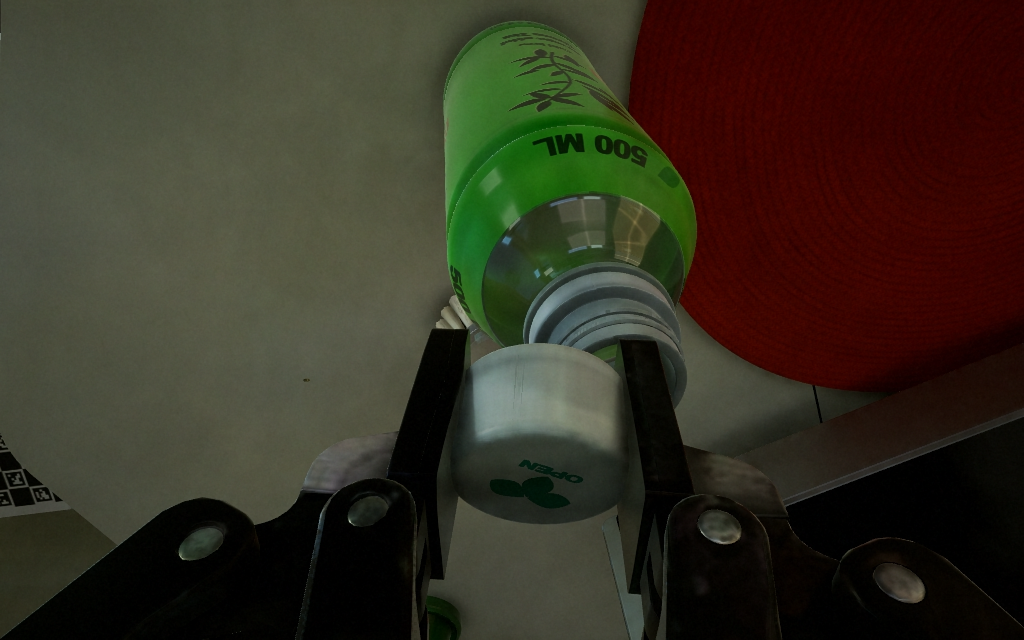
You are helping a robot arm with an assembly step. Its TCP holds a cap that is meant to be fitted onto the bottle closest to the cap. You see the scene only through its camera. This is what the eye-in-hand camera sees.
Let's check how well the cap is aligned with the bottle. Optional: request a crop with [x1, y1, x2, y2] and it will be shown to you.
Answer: [210, 50, 800, 640]
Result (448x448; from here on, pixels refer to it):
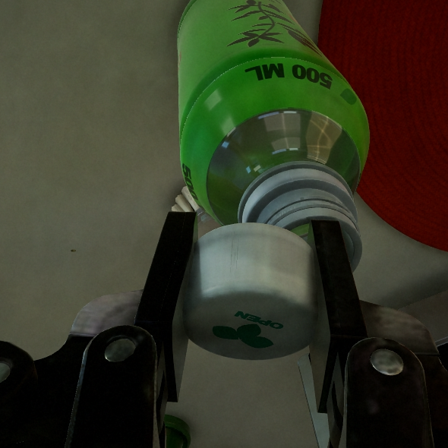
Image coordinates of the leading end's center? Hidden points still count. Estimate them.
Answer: x=251, y=262
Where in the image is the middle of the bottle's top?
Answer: x=312, y=257
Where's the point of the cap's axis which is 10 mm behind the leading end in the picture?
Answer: x=250, y=299
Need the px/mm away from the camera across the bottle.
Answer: 3.1
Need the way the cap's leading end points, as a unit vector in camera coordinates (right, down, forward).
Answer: [0.05, -0.72, 0.69]
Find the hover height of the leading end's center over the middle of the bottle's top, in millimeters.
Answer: 6
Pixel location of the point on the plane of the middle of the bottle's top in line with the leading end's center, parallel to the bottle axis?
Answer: x=248, y=247
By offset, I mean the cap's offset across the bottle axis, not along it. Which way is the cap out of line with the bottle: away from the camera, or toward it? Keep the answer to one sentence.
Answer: It is out of line toward the camera.
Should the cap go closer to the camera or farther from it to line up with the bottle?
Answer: Farther
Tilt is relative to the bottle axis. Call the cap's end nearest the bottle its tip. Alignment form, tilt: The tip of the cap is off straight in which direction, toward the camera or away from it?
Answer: The tip is off straight by 11° toward the camera.
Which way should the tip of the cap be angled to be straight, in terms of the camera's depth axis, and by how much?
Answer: Away from the camera, 11°
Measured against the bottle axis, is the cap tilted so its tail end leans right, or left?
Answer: Left
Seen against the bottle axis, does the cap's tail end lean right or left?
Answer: Left
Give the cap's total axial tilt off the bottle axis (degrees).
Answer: 15
